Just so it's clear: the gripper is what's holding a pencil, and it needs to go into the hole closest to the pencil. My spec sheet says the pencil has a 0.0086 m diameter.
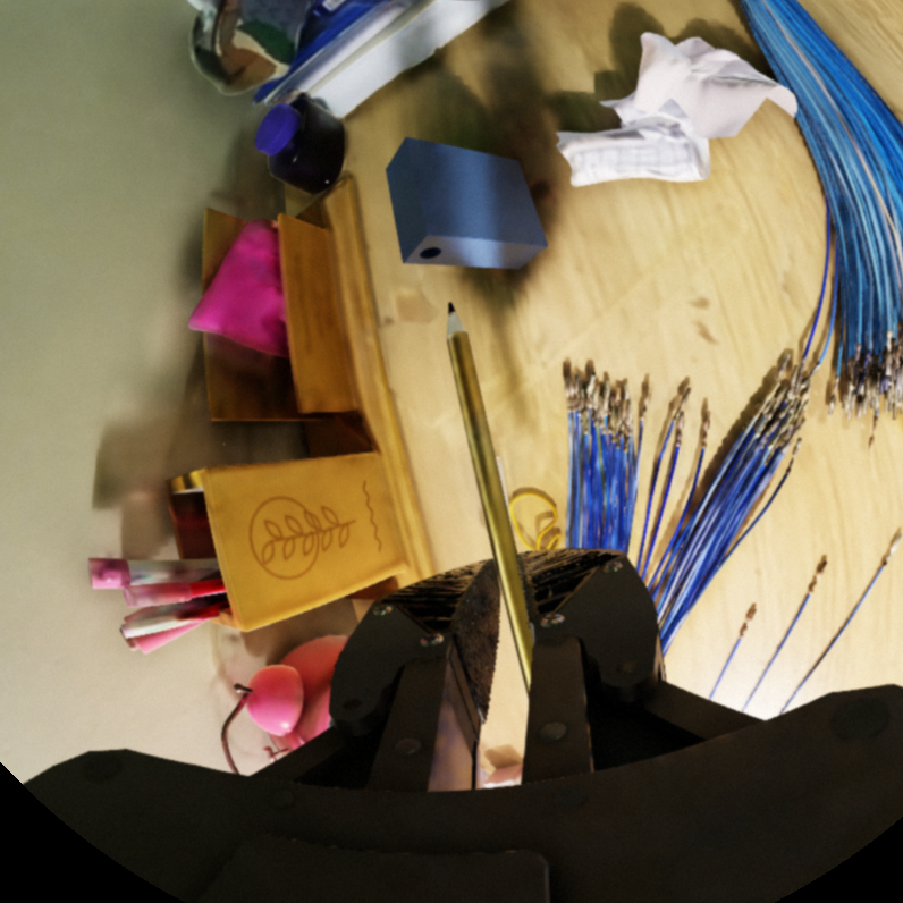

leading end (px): (449, 301)
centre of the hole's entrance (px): (430, 253)
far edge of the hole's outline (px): (431, 257)
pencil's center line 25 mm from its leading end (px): (462, 362)
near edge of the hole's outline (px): (429, 248)
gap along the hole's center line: 26 mm
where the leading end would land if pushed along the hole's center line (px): (436, 245)
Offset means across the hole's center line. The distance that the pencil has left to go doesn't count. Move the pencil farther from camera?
Yes
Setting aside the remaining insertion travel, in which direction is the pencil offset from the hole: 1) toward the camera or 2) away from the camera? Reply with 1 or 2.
1
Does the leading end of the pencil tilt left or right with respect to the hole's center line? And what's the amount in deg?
1° right
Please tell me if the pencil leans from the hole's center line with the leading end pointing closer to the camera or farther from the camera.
farther
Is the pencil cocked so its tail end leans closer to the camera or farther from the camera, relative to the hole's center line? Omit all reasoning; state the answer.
closer
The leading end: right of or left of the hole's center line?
right
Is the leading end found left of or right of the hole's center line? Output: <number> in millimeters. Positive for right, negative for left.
3
